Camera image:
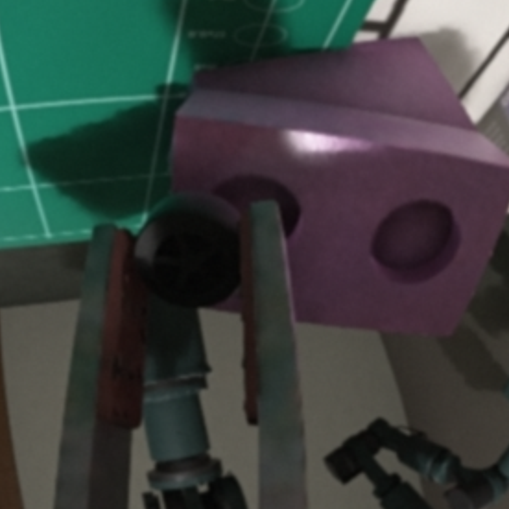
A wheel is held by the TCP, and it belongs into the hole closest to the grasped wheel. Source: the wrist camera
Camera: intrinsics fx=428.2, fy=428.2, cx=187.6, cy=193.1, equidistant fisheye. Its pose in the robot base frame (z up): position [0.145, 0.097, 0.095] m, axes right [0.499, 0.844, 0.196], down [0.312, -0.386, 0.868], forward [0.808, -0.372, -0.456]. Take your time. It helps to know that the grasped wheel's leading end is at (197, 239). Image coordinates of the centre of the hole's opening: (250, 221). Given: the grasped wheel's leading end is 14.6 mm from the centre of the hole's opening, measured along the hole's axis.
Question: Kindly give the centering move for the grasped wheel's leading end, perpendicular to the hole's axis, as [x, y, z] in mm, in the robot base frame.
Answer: [5.8, 8.6, 5.3]
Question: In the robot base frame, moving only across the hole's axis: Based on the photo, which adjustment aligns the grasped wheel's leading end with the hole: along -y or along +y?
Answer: +y
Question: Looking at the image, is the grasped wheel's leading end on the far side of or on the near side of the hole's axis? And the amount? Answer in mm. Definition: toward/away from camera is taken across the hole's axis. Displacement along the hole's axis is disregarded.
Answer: near side, 0.6 mm
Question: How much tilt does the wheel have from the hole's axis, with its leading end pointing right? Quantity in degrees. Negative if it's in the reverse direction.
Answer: 0
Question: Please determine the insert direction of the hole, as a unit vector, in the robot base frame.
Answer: [0.68, 0.00, -0.74]
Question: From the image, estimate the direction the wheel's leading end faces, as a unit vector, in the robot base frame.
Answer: [0.71, -0.05, -0.70]
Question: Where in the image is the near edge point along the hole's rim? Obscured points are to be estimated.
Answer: (262, 175)
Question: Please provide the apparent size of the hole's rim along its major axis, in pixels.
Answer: 102 px
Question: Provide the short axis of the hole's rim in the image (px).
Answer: 89 px
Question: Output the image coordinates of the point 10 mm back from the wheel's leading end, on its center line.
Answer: (189, 261)
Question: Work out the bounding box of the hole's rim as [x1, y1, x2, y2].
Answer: [199, 174, 301, 264]
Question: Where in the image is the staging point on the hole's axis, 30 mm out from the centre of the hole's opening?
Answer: (240, 295)
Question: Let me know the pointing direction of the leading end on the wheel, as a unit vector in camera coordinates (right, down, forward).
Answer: [0.18, -0.37, 0.91]
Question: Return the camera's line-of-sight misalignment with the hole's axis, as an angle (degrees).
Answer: 29°
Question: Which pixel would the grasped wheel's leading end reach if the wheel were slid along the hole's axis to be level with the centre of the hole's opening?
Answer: (206, 209)
